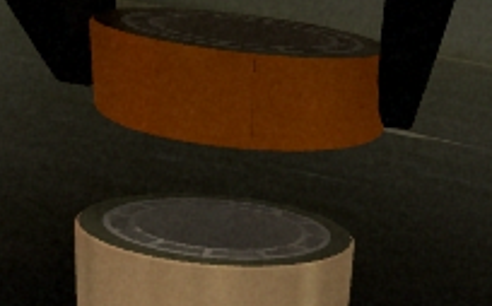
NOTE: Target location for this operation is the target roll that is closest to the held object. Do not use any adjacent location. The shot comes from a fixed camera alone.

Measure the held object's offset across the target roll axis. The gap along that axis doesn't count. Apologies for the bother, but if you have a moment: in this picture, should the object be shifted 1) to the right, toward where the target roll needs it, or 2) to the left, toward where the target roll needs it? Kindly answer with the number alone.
2

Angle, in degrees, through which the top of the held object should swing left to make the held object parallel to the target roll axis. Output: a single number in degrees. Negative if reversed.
-2

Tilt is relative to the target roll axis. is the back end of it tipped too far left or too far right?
left

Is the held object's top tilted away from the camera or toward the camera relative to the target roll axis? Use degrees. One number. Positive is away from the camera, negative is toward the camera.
-4
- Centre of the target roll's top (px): [220, 225]
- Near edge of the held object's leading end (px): [245, 149]
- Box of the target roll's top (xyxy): [76, 192, 354, 267]
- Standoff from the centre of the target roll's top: 17.1 mm
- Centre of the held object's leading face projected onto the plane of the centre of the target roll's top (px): [240, 223]
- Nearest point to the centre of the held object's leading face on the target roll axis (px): [224, 115]
